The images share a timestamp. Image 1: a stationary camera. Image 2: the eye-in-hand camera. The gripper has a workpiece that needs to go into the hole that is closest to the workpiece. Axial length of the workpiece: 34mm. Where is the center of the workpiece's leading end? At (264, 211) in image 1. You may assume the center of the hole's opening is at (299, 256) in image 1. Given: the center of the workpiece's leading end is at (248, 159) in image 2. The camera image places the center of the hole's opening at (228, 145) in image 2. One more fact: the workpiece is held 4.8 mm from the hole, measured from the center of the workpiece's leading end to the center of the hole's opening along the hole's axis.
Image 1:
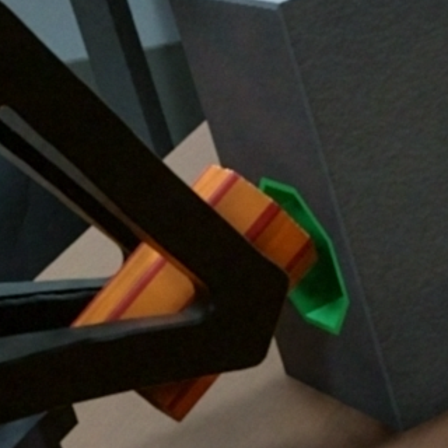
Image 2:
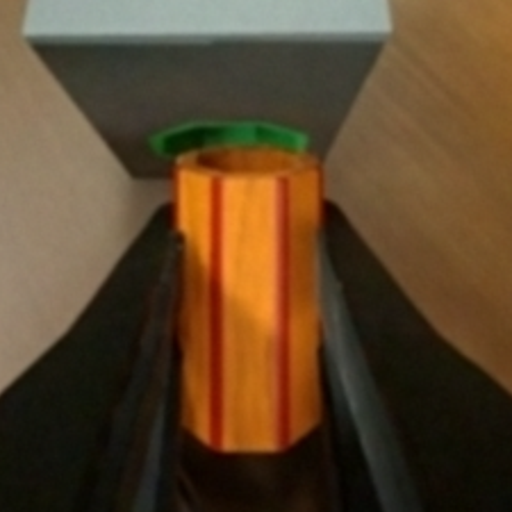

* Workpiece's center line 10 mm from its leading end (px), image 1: (223, 259)
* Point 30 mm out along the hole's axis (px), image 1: (138, 333)
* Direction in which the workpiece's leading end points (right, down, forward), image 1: [0.65, -0.76, 0.08]
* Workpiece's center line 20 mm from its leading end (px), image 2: (248, 299)
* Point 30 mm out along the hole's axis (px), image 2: (228, 357)
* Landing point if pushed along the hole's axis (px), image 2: (247, 127)
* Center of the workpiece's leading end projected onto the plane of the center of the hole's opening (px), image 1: (290, 198)
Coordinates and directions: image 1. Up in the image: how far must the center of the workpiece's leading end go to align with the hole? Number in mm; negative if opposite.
-8.8
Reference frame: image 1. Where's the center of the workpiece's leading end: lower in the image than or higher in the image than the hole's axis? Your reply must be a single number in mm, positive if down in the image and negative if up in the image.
-8.8
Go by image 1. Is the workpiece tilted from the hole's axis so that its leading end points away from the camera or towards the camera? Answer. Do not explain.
Towards
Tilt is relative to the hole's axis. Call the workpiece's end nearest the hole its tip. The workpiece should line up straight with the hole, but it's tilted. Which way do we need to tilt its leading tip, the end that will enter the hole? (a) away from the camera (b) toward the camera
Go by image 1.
a
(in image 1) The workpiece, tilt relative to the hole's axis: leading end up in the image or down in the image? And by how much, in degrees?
24 degrees up
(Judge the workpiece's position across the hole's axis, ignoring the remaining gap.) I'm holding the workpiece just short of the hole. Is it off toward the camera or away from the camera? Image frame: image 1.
It's off toward the camera.
